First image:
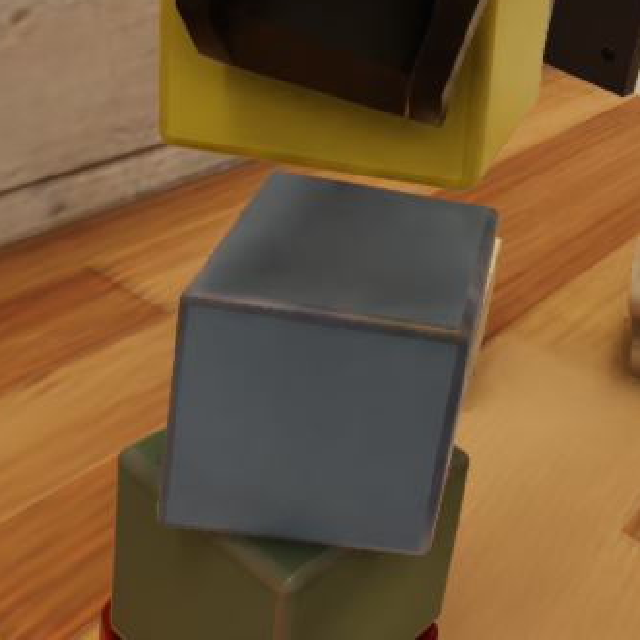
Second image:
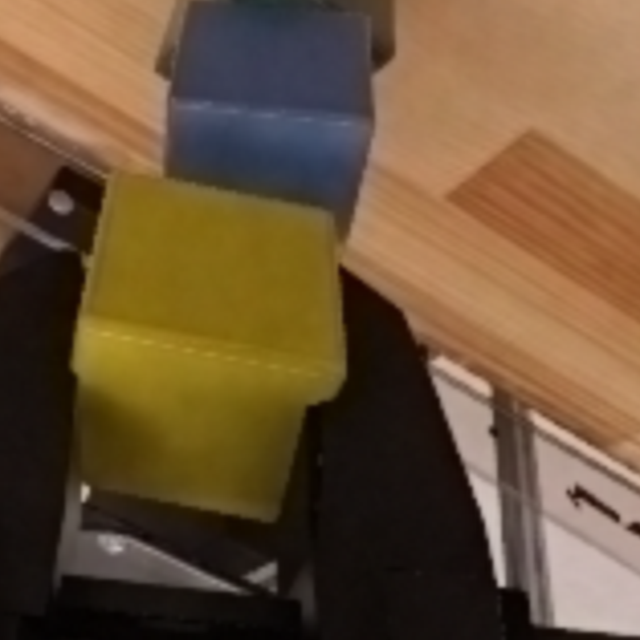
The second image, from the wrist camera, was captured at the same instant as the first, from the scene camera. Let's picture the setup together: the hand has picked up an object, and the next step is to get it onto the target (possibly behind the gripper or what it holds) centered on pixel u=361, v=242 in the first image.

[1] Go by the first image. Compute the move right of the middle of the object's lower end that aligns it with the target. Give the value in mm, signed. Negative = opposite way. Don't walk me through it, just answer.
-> +0.8
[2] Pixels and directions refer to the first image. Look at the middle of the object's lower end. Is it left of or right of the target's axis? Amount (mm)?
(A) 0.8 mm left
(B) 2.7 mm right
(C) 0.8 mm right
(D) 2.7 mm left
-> A
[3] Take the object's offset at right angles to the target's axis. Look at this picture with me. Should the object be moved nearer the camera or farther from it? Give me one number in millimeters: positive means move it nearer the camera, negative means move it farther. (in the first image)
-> -6.0 mm
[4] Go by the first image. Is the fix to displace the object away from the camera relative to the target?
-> Yes
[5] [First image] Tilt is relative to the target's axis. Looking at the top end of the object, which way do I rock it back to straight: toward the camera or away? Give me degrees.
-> Toward the camera, 5°
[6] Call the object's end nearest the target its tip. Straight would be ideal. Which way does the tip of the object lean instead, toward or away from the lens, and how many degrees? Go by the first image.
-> Toward the lens, 5°
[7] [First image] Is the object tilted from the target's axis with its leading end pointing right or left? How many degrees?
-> 4° right
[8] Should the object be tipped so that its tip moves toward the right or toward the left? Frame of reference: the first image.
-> Its tip should move toward the left.
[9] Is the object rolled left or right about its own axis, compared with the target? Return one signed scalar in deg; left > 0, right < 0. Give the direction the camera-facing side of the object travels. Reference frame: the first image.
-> +8
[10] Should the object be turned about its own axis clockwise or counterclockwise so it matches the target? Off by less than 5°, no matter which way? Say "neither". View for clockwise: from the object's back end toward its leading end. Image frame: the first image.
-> Counterclockwise
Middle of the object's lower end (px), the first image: [370, 123]
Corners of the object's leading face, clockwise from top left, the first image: [151, 148], [290, 64], [539, 104], [474, 198]
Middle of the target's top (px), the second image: [258, 190]
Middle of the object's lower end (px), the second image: [200, 269]
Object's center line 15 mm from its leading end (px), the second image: [192, 346]
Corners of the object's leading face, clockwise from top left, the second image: [111, 162], [336, 206], [277, 361], [85, 324]
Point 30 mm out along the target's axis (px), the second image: [233, 341]
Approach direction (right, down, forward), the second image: [0.21, -0.72, 0.66]
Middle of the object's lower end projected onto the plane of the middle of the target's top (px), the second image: [218, 186]
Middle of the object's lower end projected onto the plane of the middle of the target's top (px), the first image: [349, 270]
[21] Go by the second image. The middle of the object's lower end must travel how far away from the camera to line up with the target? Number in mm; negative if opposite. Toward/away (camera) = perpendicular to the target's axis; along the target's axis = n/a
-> -0.5
